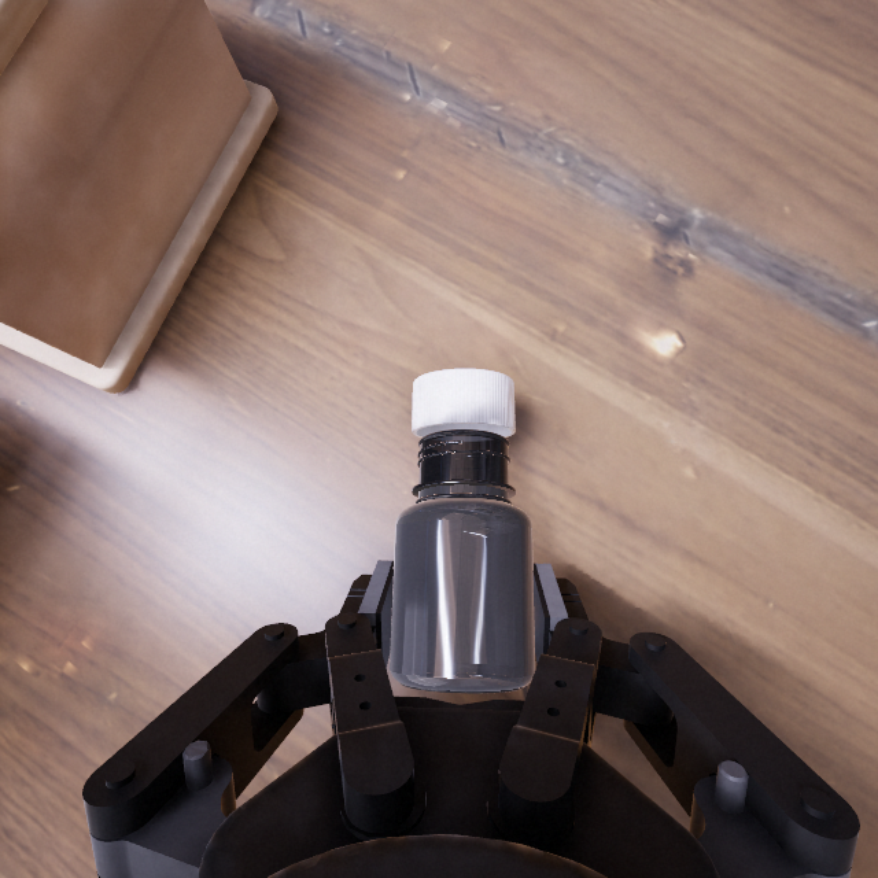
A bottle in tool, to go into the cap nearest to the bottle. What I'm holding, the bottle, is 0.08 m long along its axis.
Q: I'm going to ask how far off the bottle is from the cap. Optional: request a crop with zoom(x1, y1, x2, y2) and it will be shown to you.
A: zoom(260, 370, 620, 730)
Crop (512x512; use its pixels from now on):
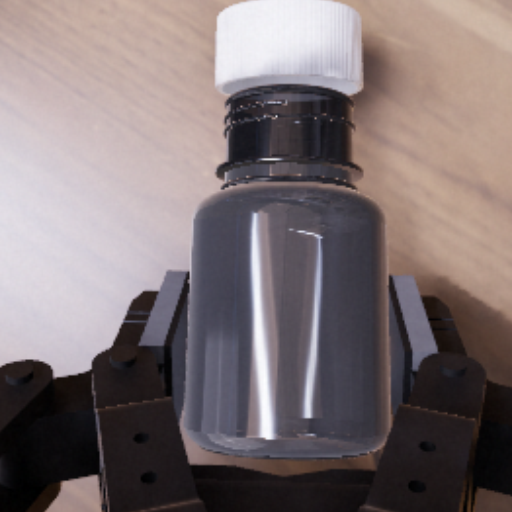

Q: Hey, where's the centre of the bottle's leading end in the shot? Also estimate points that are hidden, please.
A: (289, 102)

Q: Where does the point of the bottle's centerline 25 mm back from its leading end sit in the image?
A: (288, 201)

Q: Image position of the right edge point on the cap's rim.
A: (357, 88)

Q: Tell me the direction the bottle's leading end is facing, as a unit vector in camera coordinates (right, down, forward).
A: [0.02, -0.96, 0.29]

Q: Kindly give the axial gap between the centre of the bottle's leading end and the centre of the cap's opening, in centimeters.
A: 0.31

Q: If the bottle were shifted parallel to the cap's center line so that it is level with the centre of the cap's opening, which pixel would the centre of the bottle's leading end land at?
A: (289, 90)

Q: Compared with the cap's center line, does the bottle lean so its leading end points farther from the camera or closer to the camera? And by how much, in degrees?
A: 6 deg farther

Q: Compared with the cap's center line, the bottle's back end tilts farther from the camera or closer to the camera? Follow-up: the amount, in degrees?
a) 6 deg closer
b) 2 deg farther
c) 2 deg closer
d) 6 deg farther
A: a

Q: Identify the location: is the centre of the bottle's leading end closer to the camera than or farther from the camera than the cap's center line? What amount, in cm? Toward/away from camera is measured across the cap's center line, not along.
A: Can't tell exactly from this view: probably between 0.00 cm and 1.10 cm farther. A closer look or another angle would help.
